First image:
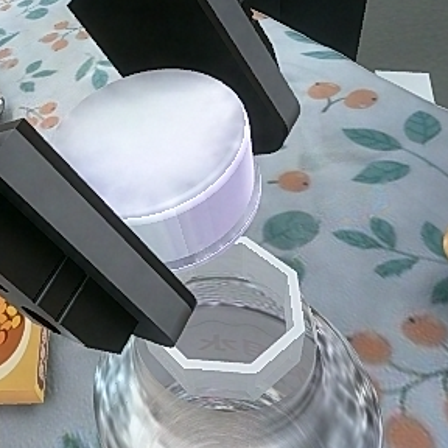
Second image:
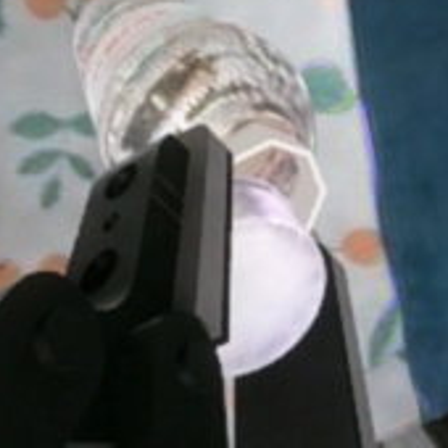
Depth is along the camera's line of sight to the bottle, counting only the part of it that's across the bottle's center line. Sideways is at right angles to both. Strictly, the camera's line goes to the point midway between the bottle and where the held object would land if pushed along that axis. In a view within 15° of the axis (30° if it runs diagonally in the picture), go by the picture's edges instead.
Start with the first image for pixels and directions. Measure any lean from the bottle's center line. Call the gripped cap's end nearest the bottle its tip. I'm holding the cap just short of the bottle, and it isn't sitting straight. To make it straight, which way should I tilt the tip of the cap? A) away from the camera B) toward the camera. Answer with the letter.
B
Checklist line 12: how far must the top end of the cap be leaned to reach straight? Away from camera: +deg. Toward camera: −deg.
3°
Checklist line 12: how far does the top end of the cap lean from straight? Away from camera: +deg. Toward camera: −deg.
-3°
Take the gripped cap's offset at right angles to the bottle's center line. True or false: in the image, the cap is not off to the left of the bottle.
False
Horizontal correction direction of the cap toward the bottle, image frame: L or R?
R
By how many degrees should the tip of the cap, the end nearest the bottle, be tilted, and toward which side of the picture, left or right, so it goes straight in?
6° to the left
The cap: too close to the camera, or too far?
Too far
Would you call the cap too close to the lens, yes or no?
No
